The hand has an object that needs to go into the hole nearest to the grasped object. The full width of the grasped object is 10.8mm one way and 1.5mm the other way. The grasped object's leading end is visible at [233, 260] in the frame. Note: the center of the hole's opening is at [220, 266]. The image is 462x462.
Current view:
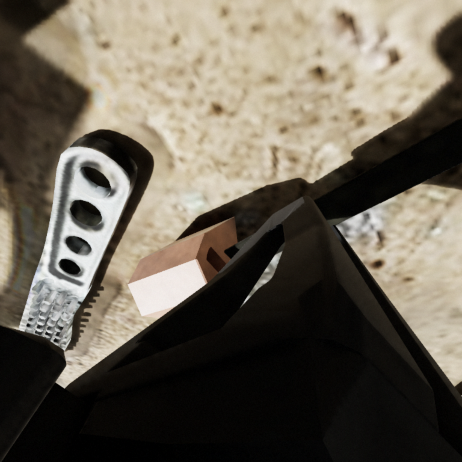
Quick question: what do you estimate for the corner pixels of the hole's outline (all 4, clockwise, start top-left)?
[209, 245], [234, 272], [231, 286], [205, 258]

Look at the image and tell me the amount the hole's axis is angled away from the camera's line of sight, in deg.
56.7

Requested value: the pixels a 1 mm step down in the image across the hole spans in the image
2.7

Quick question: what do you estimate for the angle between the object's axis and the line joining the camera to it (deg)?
52.4

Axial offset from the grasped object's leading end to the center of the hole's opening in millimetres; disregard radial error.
5 mm

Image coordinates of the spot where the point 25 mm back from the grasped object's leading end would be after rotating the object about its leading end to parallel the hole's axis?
[293, 240]

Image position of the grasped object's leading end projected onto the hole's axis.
[231, 262]

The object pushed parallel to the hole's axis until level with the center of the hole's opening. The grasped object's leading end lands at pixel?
[223, 264]

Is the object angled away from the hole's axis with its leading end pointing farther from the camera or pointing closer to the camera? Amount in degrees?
6.9° farther

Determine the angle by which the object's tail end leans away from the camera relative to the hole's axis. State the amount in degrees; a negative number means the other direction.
-6.9

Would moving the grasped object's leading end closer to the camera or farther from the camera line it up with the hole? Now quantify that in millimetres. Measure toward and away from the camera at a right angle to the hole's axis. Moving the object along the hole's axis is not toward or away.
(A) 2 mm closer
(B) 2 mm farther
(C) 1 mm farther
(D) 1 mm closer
A

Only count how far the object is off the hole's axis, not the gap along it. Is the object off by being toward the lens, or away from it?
Away from the lens, 2 mm.

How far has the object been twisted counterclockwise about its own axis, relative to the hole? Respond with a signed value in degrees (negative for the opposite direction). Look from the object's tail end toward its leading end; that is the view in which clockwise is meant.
-6.0

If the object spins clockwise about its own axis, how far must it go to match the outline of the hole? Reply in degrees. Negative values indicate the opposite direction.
-6.0

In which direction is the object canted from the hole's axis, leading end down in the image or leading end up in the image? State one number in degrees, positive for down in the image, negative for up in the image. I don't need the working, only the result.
6.9
